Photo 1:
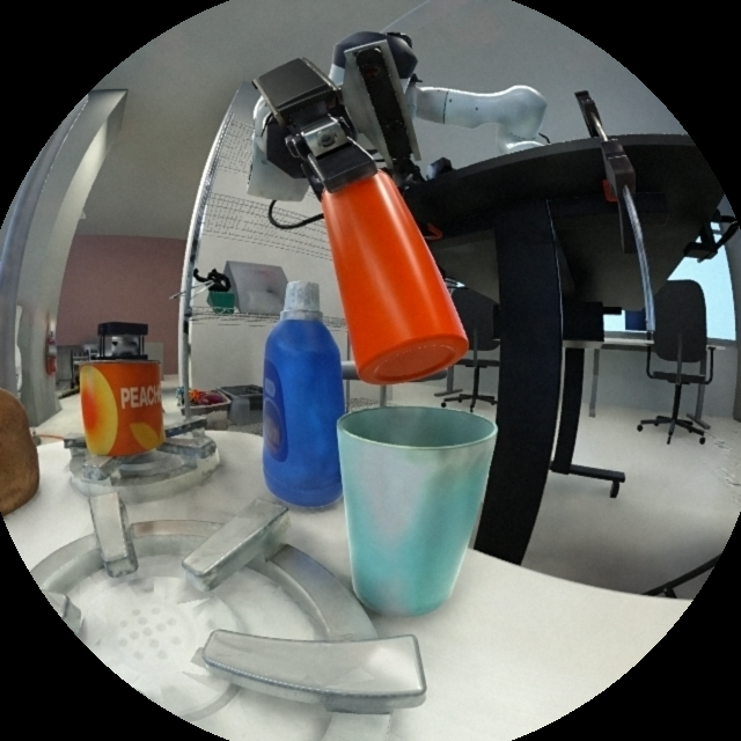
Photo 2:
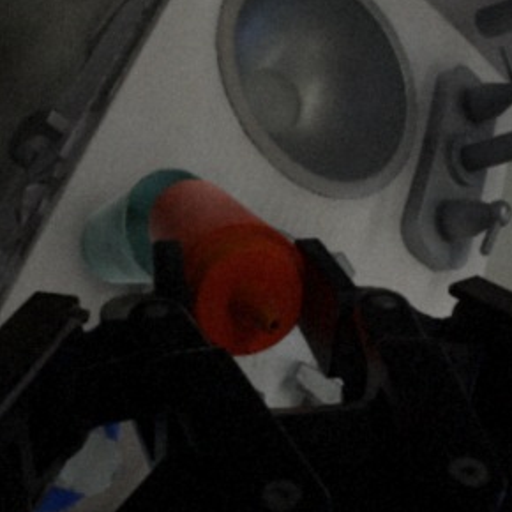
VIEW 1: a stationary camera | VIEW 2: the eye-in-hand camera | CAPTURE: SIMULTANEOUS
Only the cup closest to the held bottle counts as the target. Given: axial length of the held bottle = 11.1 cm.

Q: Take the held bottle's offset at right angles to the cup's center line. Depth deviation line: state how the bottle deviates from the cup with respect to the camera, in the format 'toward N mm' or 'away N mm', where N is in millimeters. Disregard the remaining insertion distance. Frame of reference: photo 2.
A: toward 2.0 mm
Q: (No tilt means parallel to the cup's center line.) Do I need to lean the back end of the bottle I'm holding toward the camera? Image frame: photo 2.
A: No.
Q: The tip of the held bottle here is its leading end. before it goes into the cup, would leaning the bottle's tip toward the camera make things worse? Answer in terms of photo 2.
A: no
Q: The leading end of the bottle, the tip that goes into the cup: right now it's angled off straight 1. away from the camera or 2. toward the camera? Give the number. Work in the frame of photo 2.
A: 1
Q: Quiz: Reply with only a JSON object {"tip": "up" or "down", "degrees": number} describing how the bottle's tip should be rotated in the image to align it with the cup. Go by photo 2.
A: {"tip": "down", "degrees": 14}
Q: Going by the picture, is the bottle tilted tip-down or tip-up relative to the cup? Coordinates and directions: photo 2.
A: tip-up
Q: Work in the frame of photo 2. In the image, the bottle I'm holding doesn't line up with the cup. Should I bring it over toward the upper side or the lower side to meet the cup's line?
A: upper
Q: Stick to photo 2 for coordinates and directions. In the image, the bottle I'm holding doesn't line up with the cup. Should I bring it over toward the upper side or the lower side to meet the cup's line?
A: upper
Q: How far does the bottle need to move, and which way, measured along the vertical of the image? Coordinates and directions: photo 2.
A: 1.1 mm toward the top
